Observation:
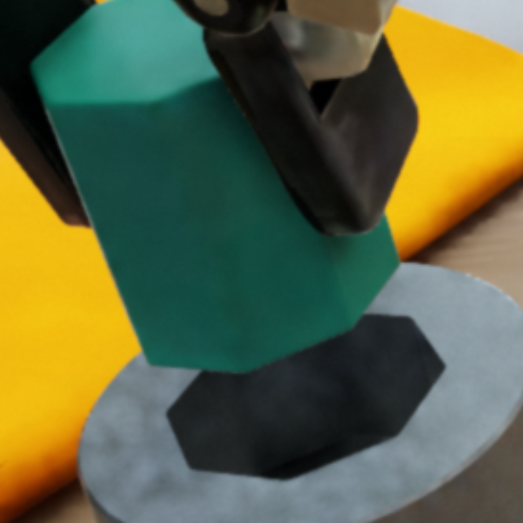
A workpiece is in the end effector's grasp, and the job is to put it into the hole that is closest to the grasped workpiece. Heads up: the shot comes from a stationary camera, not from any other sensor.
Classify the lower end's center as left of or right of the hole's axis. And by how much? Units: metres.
left, 0.0012 m
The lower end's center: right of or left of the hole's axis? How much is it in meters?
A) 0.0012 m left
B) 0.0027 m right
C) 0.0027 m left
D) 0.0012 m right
A
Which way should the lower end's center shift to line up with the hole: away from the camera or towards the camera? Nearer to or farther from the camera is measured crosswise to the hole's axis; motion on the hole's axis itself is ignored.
towards
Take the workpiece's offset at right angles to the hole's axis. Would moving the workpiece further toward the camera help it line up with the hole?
Yes
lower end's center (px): (263, 291)
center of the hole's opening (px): (304, 390)
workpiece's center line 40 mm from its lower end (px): (173, 35)
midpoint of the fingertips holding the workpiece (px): (244, 180)
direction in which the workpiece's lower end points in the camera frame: [0.23, 0.82, 0.52]
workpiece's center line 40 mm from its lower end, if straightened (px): (178, 32)
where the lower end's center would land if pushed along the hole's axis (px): (289, 372)
